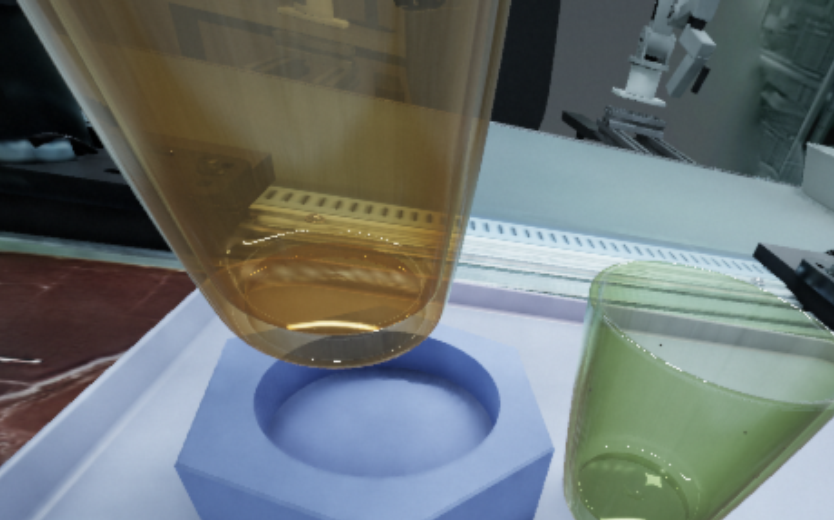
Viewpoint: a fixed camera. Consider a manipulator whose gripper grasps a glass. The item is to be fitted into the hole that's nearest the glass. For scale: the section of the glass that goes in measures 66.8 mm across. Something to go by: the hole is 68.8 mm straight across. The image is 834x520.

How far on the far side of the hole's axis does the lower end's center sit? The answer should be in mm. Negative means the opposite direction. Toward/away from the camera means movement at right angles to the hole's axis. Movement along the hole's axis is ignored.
24.1
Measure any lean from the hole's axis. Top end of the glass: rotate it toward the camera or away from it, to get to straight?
Away
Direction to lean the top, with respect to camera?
Away from the camera.
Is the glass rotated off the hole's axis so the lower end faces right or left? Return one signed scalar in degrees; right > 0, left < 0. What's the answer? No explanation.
2
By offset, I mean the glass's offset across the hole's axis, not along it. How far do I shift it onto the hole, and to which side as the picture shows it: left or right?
11.0 mm to the right
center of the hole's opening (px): (386, 391)
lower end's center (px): (340, 304)
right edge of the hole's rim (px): (497, 387)
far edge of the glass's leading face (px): (338, 252)
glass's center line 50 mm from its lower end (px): (310, 115)
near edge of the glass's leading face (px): (343, 371)
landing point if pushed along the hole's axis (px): (345, 346)
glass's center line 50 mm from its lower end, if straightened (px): (319, 108)
